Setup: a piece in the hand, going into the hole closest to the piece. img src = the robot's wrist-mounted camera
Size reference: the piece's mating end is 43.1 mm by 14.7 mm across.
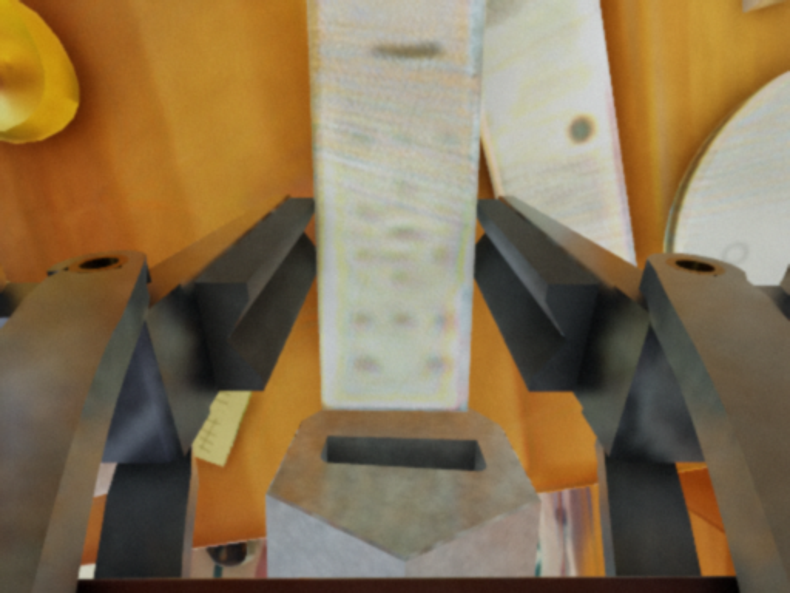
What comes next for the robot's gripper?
Shift the piece 2.8 mm to the right and 11.6 mm toward the viewer. Then slide it straight in.

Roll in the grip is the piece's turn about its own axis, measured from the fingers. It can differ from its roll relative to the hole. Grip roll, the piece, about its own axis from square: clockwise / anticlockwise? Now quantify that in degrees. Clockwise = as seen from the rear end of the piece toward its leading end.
1° clockwise

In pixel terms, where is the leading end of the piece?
[394, 404]

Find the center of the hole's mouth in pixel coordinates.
[402, 452]

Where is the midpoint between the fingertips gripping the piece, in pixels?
[394, 229]

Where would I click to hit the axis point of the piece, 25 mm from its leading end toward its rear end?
[394, 323]

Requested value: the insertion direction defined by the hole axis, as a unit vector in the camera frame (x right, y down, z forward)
[-0.03, 0.99, 0.16]

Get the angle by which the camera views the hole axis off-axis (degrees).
60

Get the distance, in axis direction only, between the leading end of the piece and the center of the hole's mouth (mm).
8.8

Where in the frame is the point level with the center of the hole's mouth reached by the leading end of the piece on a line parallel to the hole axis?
[393, 431]
